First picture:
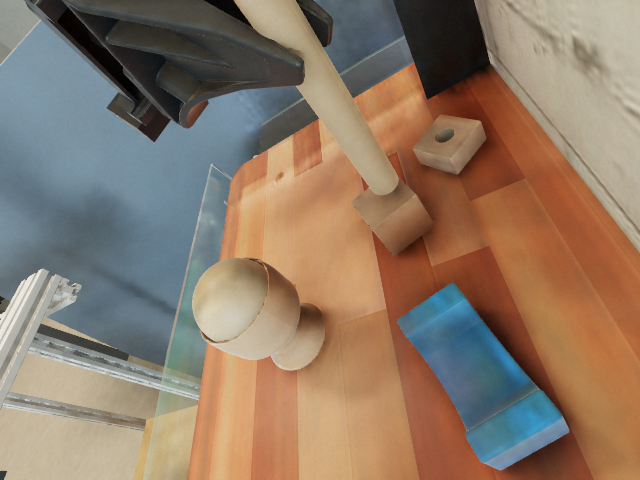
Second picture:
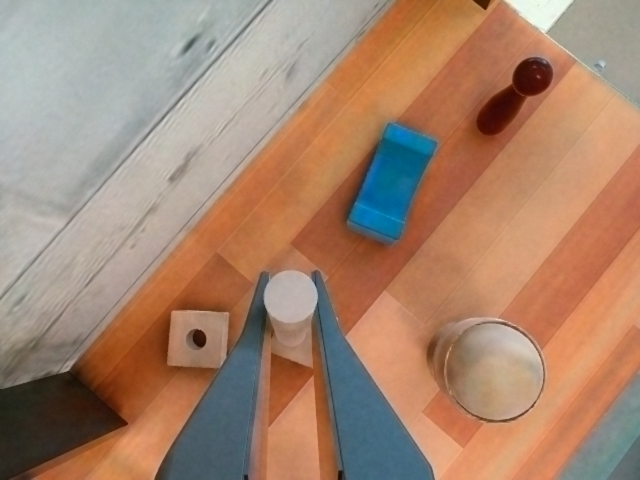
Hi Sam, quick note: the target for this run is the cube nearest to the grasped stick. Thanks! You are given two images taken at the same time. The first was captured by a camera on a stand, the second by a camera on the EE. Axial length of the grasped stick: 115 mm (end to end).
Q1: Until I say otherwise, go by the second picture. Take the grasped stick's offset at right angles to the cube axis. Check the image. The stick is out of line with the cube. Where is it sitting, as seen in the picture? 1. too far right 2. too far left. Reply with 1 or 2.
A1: 2
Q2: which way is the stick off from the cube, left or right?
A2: left
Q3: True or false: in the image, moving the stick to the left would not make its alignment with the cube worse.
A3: False
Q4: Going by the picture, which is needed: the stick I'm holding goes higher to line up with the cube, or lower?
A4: lower
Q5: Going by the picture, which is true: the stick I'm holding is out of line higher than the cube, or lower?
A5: higher
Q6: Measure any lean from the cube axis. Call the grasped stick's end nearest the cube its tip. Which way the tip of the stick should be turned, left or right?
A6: It should be turned to the right.
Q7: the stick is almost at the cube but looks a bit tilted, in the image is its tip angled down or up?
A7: its tip is angled down.
